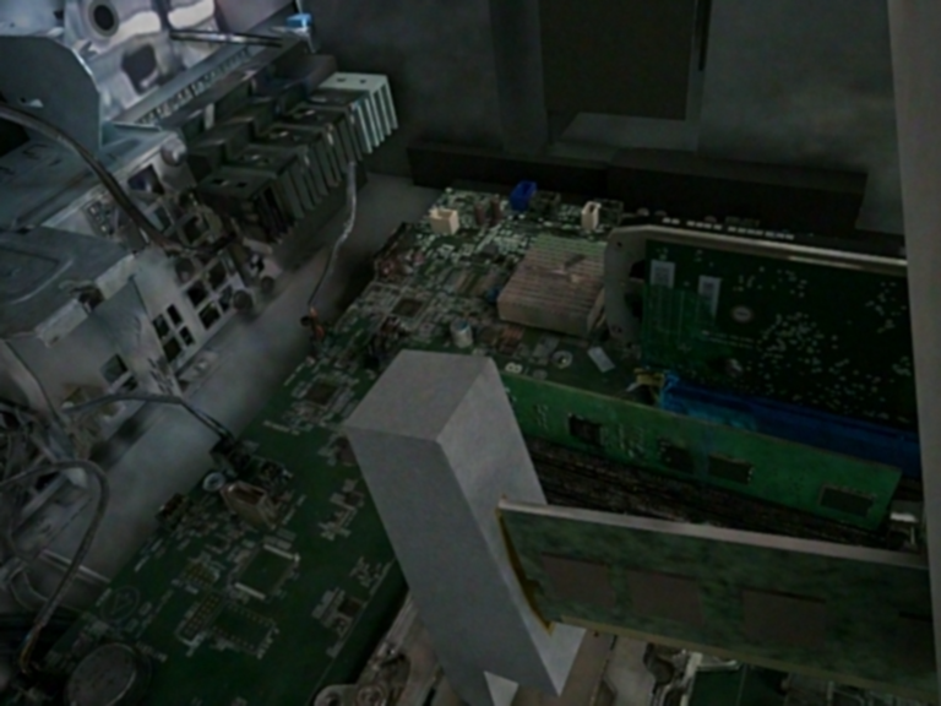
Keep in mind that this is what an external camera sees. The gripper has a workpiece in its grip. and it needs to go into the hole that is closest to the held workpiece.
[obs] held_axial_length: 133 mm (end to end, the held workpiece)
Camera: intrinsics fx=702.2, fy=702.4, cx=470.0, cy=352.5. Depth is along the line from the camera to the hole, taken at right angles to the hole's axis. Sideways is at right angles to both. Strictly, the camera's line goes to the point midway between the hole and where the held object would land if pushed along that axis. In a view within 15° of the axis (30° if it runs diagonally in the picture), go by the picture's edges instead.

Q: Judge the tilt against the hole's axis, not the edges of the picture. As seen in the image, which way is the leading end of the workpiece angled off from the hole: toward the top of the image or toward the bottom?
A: bottom
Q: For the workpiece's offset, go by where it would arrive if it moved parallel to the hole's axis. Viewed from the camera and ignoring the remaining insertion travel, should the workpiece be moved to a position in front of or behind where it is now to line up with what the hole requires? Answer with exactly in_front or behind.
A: behind
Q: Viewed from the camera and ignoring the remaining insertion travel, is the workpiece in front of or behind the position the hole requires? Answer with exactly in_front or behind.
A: in_front
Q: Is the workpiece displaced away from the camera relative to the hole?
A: No
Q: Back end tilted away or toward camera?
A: away
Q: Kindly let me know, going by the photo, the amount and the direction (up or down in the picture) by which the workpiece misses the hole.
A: Up, 1 mm
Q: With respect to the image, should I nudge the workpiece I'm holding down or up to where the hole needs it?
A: down
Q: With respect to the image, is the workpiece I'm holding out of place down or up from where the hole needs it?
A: up
